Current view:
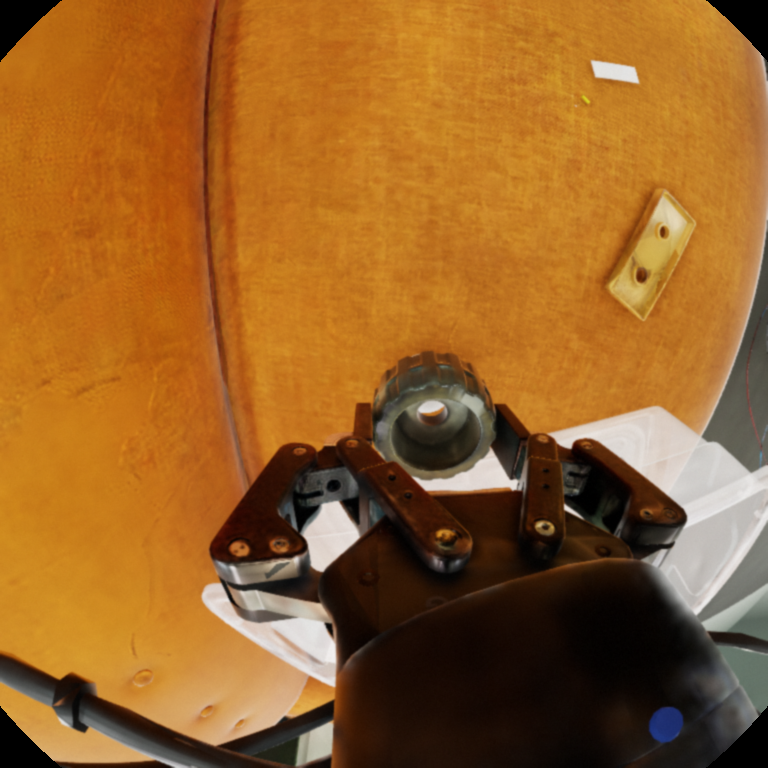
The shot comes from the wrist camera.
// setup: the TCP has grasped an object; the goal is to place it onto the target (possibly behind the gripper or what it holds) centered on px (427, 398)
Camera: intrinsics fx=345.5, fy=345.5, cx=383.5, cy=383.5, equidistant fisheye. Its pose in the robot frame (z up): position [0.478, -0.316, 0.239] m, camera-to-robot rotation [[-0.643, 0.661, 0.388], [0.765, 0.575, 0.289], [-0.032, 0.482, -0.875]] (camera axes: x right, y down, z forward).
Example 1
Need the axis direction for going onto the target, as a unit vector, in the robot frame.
[0.00, 0.00, -1.00]
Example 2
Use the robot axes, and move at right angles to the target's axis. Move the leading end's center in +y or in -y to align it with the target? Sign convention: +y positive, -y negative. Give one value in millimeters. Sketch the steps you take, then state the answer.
Move right ≈ -1.5 mm, along [-0.78, 0.63, 0.00]
Move away from the camera ≈ 5.6 mm, along [0.63, 0.78, 0.00]
y: -1.5 × 0.63 + 5.6 × 0.78 = 3.4 mm
Answer: 3.4
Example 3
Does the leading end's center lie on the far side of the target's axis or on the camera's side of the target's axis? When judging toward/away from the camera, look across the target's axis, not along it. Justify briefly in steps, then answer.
Leading end at (430, 403), target at (427, 398)
Gap along the axis ≈ 14.6 mm
Pushed straight on, it lands at (428, 389)
Its miss has a component of 8.6 px towards the camera
Scale that way ≈ 1.52 px/mm
Offset = 8.6 / 1.52 = 5.7 mm
Answer: camera's side
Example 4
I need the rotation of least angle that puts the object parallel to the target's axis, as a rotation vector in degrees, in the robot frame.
[0, 0, 0]
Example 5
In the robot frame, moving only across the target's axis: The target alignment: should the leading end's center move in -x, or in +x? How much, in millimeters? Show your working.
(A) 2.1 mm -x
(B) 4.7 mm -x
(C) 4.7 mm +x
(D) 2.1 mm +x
Move right ≈ -1.5 mm, along [-0.78, 0.63, 0.00]
Move away from the camera ≈ 5.6 mm, along [0.63, 0.78, 0.00]
x: -1.5 × -0.78 + 5.6 × 0.63 = 4.7 mm
Answer: C
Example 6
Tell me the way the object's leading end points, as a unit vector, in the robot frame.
[-0.01, 0.01, -1.00]
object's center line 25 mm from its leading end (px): (434, 431)
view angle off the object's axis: 32°
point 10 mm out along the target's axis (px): (428, 407)
